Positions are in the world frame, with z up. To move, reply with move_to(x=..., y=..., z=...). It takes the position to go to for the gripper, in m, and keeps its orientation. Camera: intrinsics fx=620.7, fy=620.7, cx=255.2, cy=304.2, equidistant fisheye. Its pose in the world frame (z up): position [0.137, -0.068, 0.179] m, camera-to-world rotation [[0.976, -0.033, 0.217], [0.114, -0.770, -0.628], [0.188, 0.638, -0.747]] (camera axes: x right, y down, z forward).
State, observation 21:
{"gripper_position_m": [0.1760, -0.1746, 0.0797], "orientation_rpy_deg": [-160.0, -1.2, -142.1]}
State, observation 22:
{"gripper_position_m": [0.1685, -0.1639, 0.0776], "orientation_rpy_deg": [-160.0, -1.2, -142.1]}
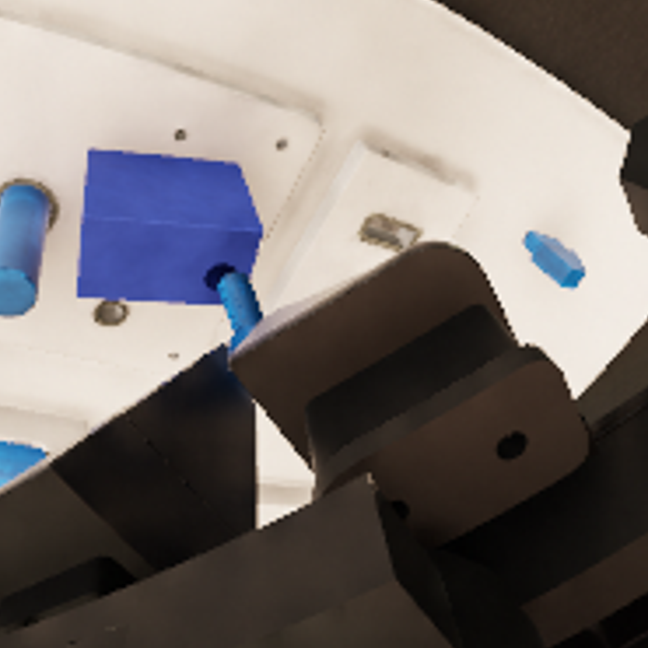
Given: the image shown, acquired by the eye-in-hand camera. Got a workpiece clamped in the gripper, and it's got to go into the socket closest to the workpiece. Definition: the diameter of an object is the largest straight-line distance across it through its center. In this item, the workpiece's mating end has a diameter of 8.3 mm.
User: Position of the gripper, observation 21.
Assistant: [0.1760, -0.1746, 0.0797]
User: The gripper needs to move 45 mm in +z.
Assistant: move_to(x=0.1685, y=-0.1639, z=0.1226)
